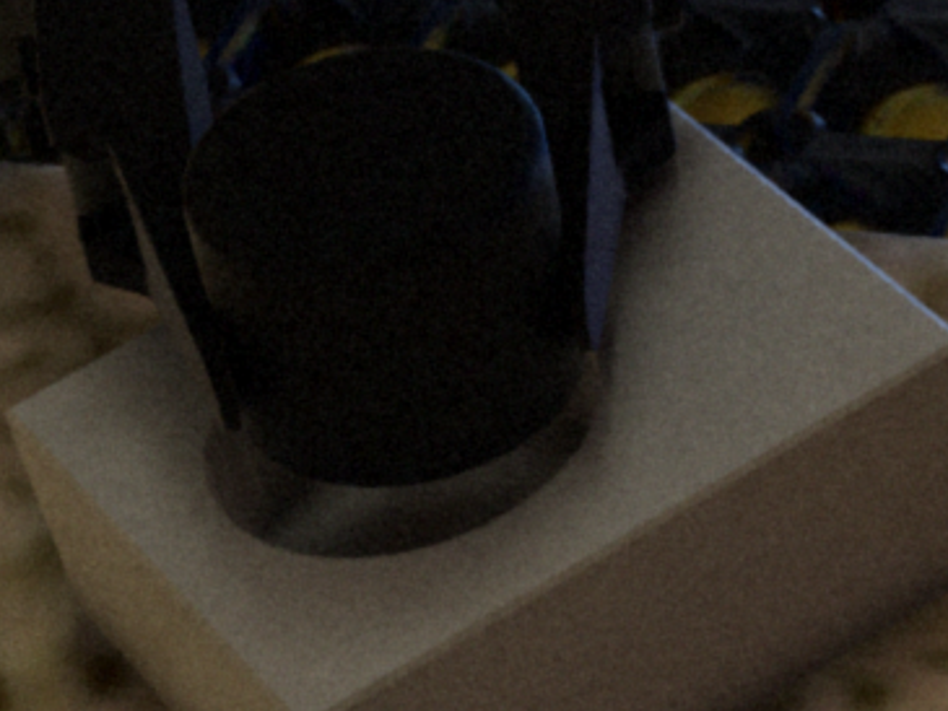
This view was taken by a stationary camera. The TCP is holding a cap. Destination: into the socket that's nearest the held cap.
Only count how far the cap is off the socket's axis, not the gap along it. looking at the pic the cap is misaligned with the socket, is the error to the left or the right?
to the right
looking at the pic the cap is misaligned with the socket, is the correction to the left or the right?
to the left
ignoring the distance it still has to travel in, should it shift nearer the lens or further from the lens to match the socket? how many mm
nearer the lens, 1.2 mm
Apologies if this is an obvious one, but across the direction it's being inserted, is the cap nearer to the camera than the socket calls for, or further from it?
further
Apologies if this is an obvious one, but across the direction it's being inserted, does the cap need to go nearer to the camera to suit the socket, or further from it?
nearer
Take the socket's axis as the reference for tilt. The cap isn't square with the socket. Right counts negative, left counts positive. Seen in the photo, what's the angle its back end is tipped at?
-4°
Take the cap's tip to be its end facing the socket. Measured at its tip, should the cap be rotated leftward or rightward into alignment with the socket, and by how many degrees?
Rightward, 4°
